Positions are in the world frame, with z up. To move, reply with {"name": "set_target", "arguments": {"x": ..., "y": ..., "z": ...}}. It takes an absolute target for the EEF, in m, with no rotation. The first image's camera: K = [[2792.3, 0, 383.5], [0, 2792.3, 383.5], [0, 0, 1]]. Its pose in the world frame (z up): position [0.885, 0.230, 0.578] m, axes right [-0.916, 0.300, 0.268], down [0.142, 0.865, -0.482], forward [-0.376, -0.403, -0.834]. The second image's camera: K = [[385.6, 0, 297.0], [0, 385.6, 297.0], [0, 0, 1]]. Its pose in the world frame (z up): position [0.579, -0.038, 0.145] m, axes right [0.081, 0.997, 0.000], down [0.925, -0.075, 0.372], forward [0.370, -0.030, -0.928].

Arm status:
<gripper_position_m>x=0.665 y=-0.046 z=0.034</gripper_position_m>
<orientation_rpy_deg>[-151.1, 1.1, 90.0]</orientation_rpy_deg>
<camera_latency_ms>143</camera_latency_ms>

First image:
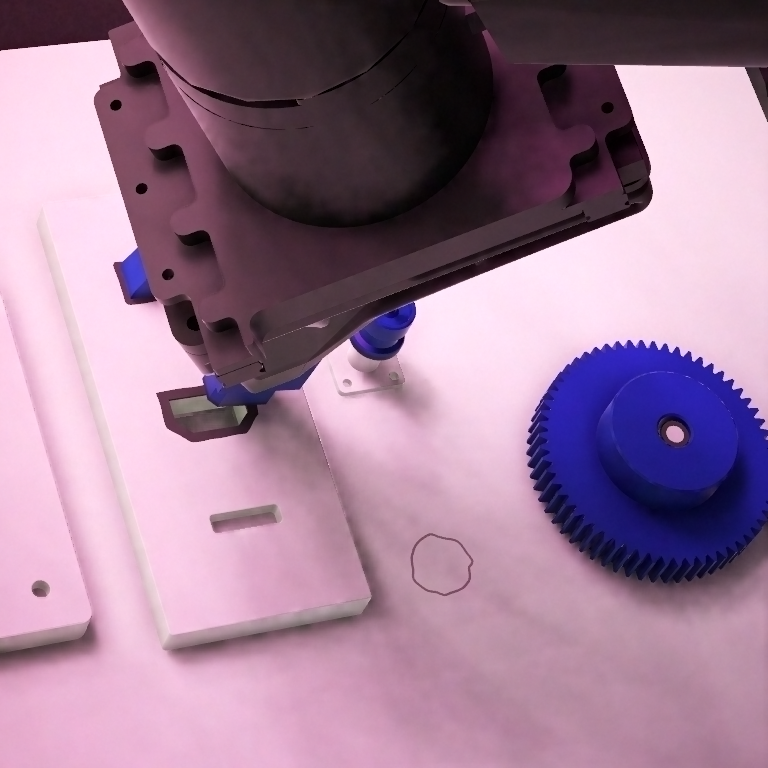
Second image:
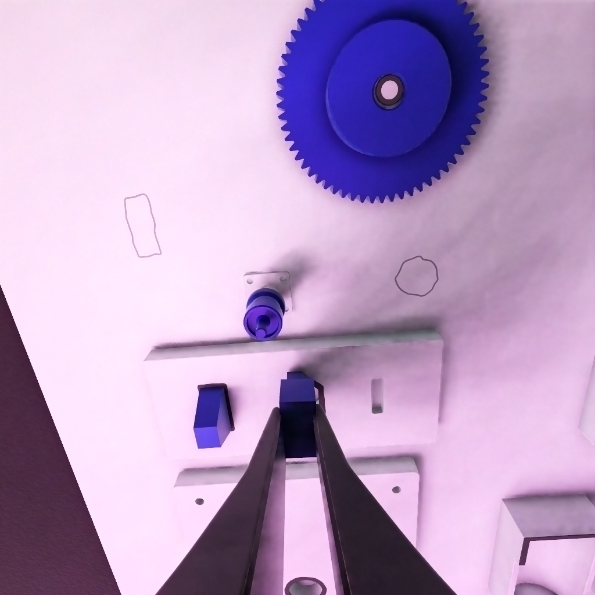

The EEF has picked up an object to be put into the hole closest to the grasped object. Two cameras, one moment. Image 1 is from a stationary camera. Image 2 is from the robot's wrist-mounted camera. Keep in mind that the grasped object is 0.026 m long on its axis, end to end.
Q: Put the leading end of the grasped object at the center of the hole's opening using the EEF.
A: {"name": "set_target", "arguments": {"x": 0.672, "y": -0.043, "z": 0.032}}

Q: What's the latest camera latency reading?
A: 143 ms
